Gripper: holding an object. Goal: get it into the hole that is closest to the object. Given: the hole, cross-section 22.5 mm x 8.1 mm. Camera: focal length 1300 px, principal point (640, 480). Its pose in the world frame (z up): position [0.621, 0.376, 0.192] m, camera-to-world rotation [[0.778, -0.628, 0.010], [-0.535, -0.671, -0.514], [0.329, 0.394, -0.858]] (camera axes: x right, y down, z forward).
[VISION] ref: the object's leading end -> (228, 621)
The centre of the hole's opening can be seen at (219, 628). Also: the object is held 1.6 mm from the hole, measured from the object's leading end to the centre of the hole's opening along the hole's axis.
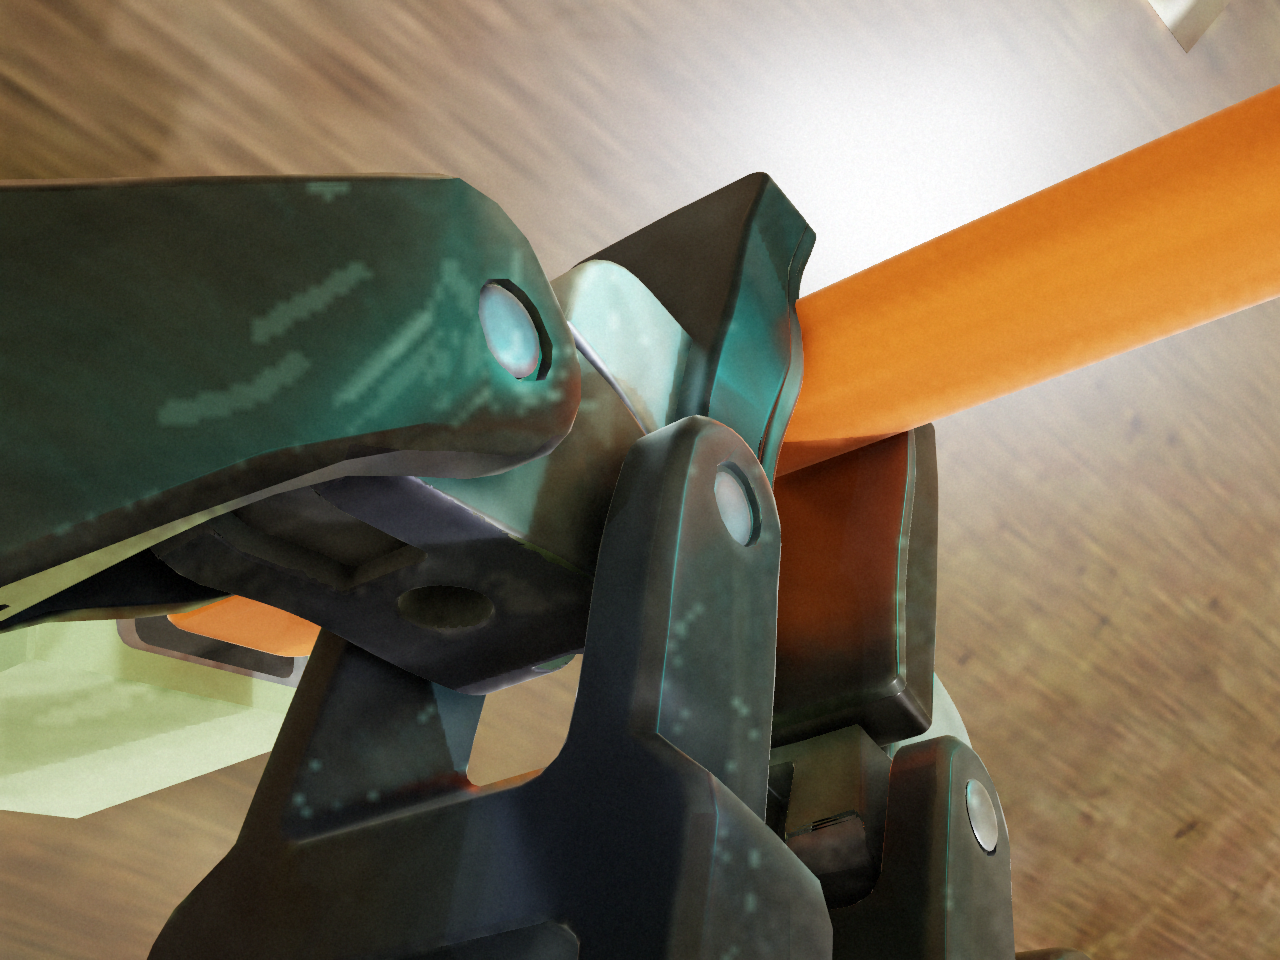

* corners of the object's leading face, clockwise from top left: (160, 576), (293, 615), (292, 663), (156, 628)
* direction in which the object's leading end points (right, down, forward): [-0.81, 0.32, 0.49]
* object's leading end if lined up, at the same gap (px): (229, 623)
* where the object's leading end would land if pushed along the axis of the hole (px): (218, 626)

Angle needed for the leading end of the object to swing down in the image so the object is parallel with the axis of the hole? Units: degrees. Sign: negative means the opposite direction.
0

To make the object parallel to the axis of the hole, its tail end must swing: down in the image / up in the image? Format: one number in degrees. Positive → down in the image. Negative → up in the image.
0

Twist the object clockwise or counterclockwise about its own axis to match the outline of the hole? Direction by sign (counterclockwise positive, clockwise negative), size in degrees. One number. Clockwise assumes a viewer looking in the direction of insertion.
1

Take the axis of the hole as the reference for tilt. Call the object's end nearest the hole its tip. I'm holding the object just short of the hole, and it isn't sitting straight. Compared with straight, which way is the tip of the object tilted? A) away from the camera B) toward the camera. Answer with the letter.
A

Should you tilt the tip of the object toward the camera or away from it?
toward

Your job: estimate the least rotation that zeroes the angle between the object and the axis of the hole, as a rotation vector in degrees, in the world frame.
[1, 4, -2]

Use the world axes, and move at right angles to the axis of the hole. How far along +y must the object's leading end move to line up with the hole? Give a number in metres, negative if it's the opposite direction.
0.000

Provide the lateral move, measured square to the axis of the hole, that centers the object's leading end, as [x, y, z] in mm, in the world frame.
[-0.1, -0.2, 0.1]
